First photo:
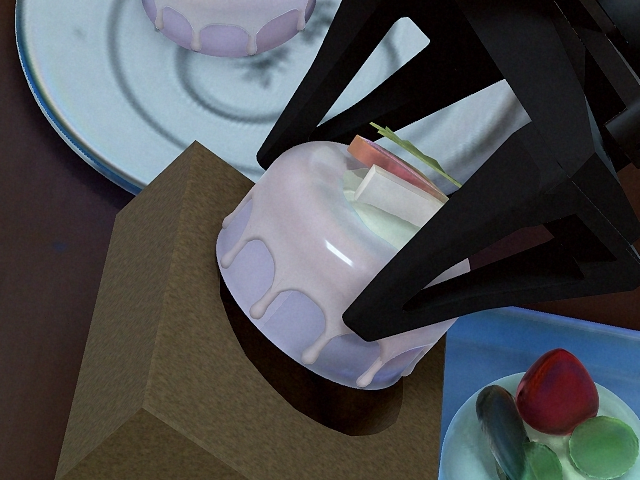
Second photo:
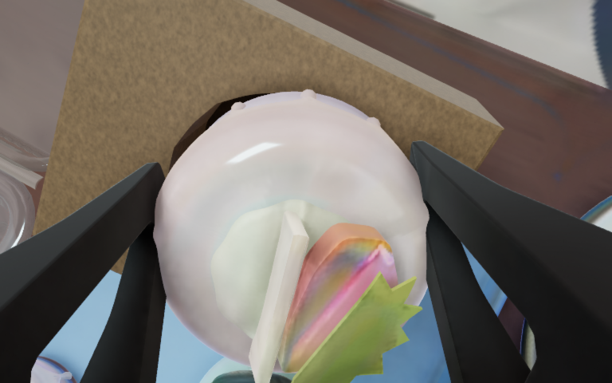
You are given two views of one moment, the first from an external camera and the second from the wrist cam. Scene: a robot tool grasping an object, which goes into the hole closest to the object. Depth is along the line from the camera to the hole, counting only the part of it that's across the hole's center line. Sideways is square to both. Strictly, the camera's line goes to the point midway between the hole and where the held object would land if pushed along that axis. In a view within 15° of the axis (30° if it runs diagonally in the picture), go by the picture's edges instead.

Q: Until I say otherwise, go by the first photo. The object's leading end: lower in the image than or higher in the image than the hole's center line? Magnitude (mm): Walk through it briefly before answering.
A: Leading end at (312, 302), hole at (313, 333)
Gap along the axis ≈ 4.9 mm
Pushed straight in, it lands at (301, 311)
Its miss has a component of 24.7 px toward the top of the picture
Scale that way ≈ 3.5 px/mm
Offset = 24.7 / 3.5 = 7.1 mm
=> Higher, 7.1 mm

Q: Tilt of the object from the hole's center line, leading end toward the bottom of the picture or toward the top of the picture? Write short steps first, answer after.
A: Leading end at (312, 302)
50 mm back along its center line: (416, 181)
If it were straight, that would be at (429, 201)
The difference has a component of 23.9 px toward the top of the picture
At about 3.63 px/mm, that's 23.9 / 3.63 = 6.6 mm
Its back end leans asin(6.6 / 50) = 8° that way, so its leading end points toward the bottom of the picture
=> Down

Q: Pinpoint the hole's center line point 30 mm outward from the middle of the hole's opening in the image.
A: (383, 274)

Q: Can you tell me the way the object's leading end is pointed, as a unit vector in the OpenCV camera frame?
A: [-0.58, 0.68, 0.46]

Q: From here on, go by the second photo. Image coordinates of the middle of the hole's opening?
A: (274, 205)

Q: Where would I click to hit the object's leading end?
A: (295, 206)

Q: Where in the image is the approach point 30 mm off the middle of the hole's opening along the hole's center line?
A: (252, 255)

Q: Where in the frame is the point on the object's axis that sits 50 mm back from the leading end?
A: (291, 303)

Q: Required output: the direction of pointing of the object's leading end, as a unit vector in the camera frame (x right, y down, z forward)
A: [-0.01, -0.35, 0.94]

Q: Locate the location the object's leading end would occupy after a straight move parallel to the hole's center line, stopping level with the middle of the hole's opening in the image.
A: (297, 199)

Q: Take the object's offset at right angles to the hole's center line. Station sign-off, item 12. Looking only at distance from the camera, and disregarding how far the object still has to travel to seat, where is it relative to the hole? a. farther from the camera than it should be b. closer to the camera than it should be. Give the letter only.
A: b

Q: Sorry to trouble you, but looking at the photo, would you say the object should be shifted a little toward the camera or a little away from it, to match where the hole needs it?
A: away

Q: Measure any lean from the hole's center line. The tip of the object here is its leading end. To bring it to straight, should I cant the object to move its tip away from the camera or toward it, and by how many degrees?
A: Tip toward the camera, 5°

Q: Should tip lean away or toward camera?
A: toward

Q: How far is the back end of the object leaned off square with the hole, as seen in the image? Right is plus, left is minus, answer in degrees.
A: 6°

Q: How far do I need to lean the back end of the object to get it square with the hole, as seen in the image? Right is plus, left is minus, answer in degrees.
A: -6°
